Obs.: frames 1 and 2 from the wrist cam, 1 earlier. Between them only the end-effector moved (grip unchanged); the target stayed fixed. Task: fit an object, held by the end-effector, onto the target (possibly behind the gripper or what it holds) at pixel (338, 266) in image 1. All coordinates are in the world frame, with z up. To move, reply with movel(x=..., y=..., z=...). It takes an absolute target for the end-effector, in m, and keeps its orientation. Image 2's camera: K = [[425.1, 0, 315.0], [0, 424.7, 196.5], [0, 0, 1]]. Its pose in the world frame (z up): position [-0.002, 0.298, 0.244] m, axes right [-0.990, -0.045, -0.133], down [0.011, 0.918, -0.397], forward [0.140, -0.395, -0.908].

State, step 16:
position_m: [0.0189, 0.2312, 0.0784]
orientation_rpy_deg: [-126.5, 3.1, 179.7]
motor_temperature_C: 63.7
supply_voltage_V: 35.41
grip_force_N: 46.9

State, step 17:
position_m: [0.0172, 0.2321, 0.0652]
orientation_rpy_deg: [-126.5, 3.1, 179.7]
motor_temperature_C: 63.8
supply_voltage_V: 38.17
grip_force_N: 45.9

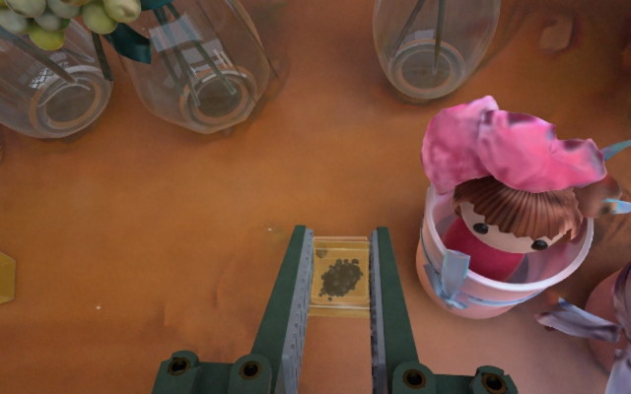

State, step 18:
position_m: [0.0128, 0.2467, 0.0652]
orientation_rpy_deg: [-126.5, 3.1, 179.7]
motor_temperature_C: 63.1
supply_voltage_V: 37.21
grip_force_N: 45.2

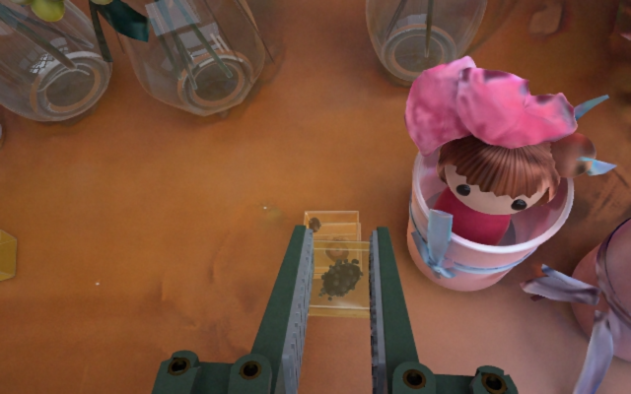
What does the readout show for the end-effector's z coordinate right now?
0.0652 m

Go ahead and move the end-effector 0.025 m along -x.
movel(x=-0.0122, y=0.2467, z=0.0652)

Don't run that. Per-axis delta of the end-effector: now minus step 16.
[-0.0061, 0.0155, -0.0132]
